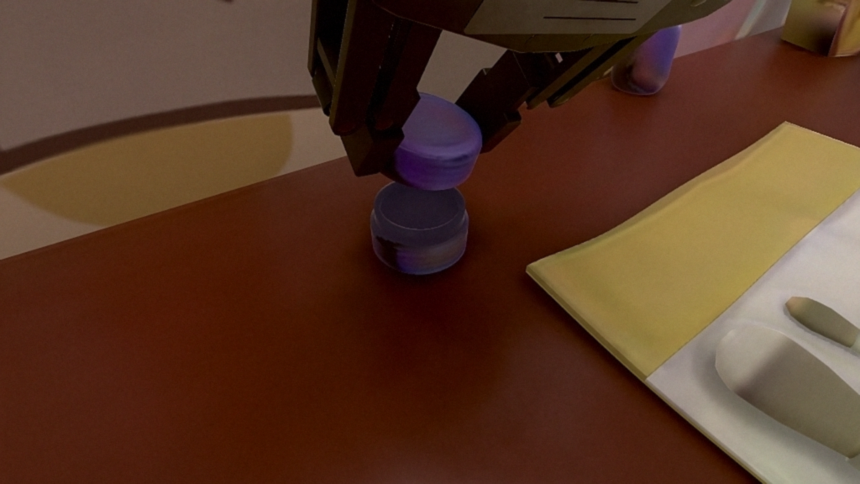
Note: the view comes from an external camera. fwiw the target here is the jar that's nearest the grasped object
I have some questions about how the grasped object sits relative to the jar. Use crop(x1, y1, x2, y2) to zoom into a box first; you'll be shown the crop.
crop(270, 90, 480, 300)
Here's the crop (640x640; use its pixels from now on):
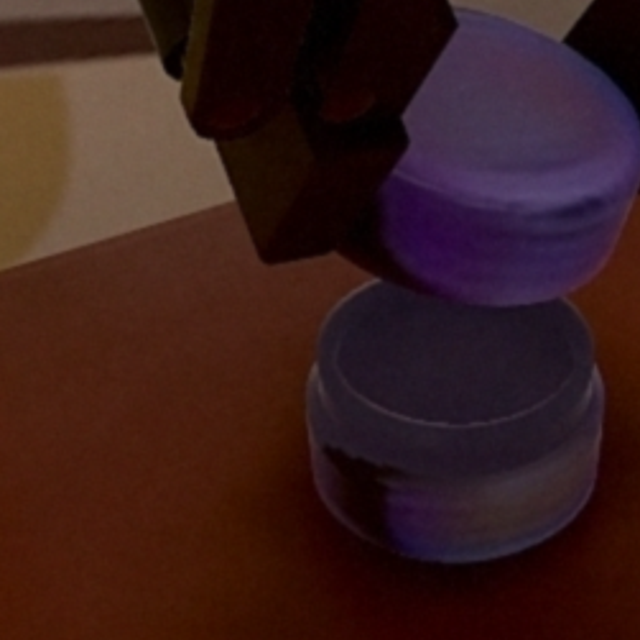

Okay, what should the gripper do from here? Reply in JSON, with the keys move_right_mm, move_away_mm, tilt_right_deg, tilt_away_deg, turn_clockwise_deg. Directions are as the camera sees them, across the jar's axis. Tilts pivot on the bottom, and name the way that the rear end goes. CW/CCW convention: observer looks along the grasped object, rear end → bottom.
{"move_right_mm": 0.4, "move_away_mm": 0.0, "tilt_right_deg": -13, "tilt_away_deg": 6, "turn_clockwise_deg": 0}

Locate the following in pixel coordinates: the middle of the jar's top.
(455, 342)

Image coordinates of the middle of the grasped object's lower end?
(452, 186)

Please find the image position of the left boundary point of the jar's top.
(314, 342)

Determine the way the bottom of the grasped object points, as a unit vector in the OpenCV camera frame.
[-0.25, 0.65, 0.72]

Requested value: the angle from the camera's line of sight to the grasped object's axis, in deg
55°

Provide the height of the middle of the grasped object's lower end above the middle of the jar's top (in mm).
20 mm

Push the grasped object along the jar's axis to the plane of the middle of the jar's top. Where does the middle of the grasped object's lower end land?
(452, 342)

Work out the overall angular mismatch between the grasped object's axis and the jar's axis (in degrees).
14°
